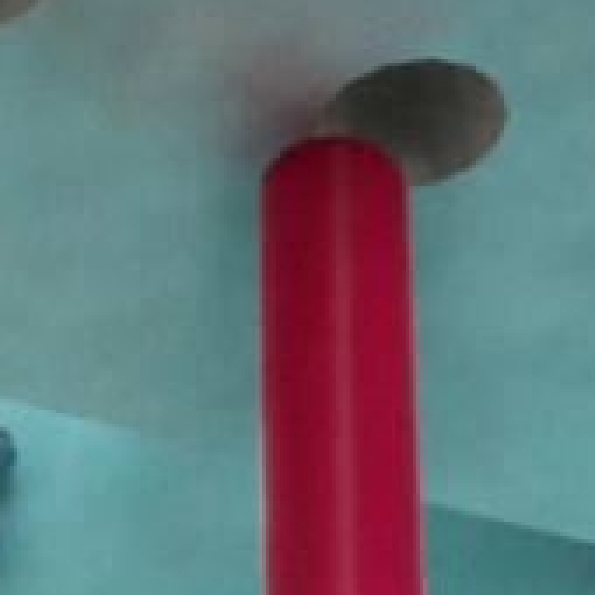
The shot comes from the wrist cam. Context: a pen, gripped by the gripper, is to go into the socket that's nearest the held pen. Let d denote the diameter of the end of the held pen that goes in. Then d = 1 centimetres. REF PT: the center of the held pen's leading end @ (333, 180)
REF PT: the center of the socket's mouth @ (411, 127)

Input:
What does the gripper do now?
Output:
Tilt the pen's rear end 6° right, pivoting on its leading end. Move the pen 0.57 cm right. Then slide it straight in.

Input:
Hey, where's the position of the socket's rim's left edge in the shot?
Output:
(315, 145)

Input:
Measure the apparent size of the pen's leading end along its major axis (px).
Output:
148 px

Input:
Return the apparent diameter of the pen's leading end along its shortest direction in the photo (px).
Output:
94 px

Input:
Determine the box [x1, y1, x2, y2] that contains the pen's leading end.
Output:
[258, 132, 407, 226]

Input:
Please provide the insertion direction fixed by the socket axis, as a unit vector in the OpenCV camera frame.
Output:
[-0.12, -0.91, 0.39]

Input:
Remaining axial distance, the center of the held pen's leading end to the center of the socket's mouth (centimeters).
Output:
0.23 cm

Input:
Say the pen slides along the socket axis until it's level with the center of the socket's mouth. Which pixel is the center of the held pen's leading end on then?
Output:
(328, 152)

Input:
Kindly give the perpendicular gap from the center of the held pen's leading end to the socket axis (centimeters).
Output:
0.58 cm
